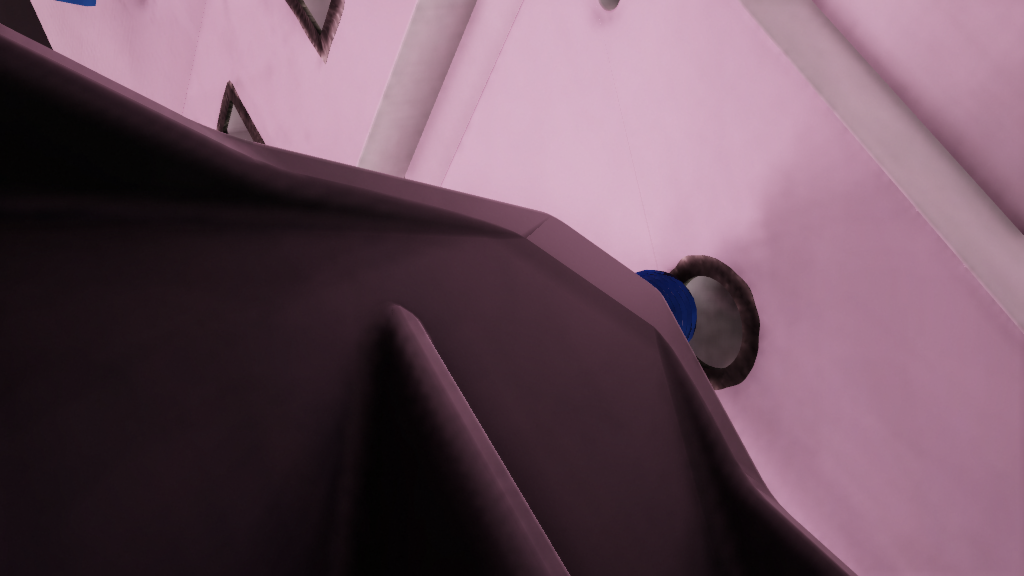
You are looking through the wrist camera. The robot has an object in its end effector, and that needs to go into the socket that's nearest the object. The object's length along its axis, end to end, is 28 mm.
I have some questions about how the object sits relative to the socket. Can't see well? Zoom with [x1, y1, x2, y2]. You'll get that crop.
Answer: [580, 200, 830, 450]
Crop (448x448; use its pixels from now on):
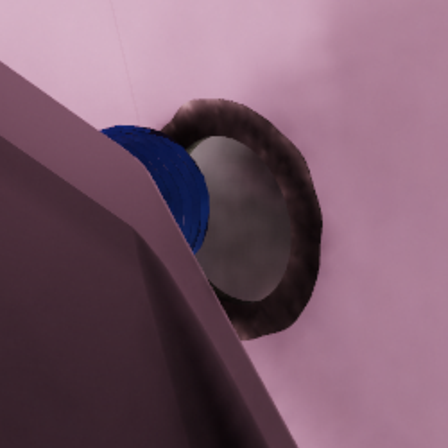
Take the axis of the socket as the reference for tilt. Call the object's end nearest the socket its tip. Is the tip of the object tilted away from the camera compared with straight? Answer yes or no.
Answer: yes
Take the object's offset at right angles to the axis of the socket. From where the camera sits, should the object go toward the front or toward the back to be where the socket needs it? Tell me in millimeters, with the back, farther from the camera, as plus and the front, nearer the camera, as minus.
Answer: -2.2 mm
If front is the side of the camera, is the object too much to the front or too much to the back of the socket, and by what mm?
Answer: Too much to the back, 2.2 mm.
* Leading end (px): [134, 203]
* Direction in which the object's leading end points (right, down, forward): [0.46, -0.12, 0.88]
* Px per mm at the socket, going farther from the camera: 13.4
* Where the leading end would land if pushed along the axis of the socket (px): [188, 189]
